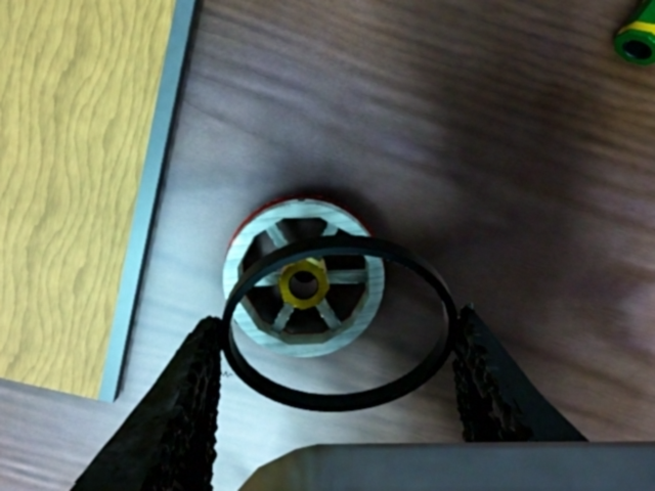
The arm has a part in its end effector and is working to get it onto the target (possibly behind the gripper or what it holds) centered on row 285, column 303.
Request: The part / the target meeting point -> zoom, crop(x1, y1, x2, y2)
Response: crop(240, 140, 590, 490)
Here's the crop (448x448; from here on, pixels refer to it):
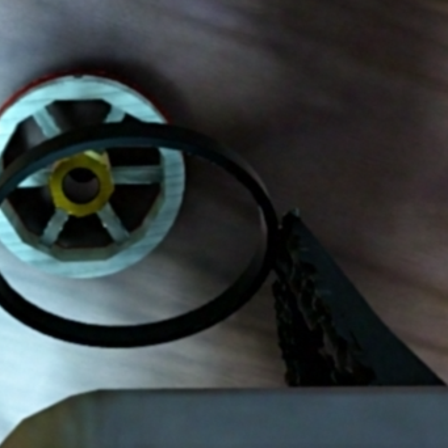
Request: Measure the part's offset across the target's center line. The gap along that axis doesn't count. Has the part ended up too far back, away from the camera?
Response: Yes
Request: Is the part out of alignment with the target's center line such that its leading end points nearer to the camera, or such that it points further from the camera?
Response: nearer
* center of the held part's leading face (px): (125, 241)
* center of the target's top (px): (81, 186)
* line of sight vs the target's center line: 16°
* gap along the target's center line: 3.35 cm
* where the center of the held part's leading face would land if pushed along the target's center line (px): (119, 201)
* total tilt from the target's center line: 25°
